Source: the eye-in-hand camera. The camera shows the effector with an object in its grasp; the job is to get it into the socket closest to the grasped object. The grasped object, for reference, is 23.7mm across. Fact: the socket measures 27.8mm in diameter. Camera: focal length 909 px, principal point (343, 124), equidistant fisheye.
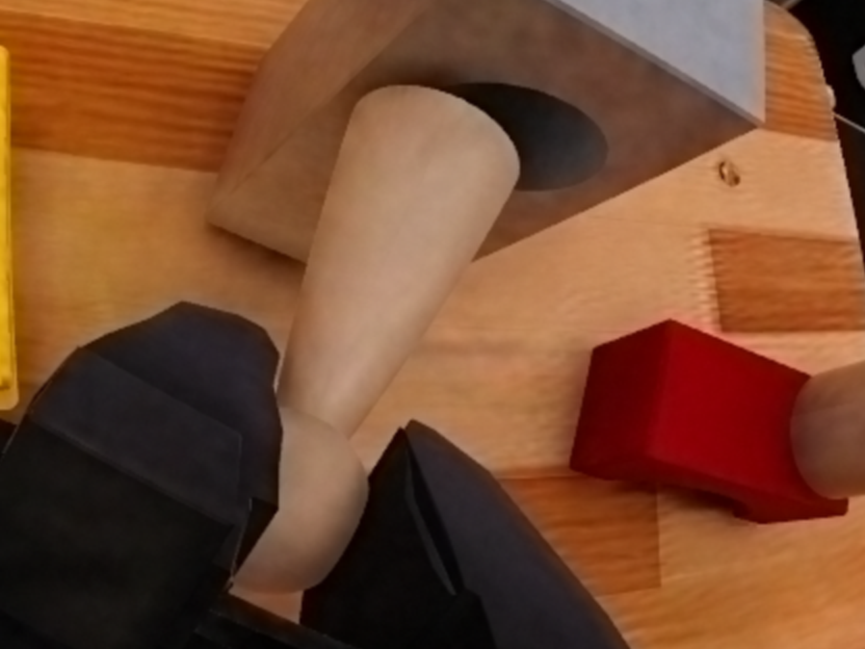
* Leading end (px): (433, 148)
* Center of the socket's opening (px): (506, 141)
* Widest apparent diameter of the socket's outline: 203 px
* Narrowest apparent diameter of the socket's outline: 104 px
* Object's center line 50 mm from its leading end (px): (278, 494)
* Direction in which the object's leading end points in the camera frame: [0.38, -0.73, 0.57]
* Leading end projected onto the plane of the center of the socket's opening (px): (439, 123)
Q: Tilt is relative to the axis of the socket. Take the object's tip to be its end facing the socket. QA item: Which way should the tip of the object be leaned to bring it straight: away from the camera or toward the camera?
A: The tip should be leaned 8° toward the camera.
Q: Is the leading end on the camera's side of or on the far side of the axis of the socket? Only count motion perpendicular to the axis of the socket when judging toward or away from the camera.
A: Camera's side
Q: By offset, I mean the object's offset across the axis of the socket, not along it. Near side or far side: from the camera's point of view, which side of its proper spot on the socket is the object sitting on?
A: Near side
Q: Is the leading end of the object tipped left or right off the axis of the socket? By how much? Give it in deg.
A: Right, 8°
